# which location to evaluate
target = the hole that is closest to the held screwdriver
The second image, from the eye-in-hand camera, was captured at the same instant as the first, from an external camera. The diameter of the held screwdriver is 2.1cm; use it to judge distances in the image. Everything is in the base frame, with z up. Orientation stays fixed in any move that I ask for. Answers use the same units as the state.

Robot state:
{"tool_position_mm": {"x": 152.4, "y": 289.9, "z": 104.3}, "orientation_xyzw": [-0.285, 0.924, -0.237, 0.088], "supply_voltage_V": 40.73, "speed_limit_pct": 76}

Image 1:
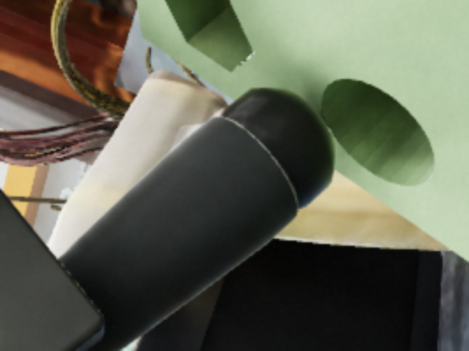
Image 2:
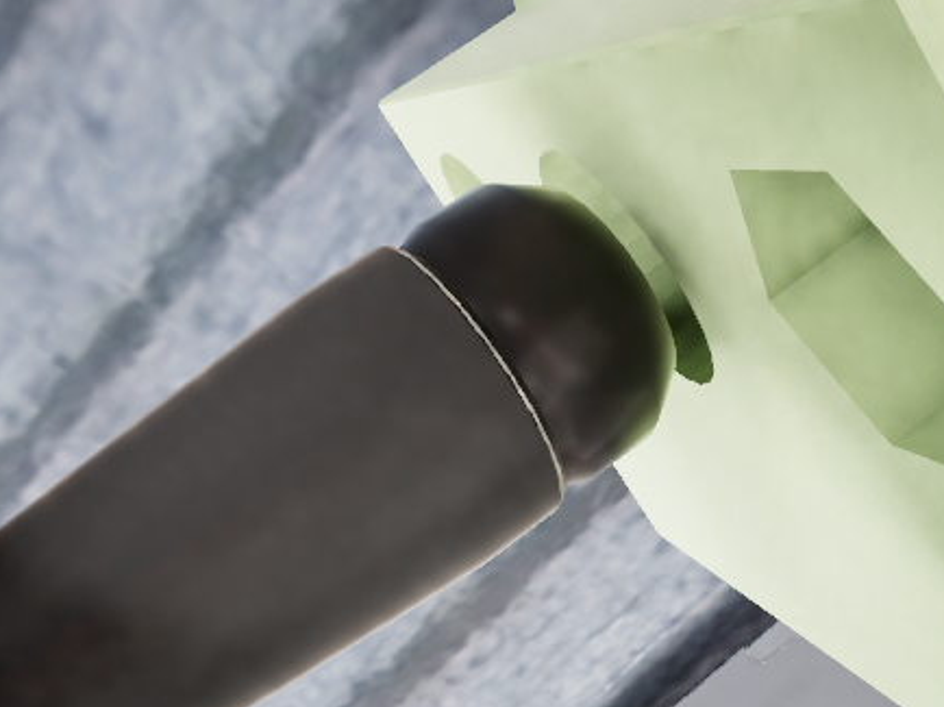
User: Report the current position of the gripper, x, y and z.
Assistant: {"x": 152.4, "y": 289.9, "z": 104.3}
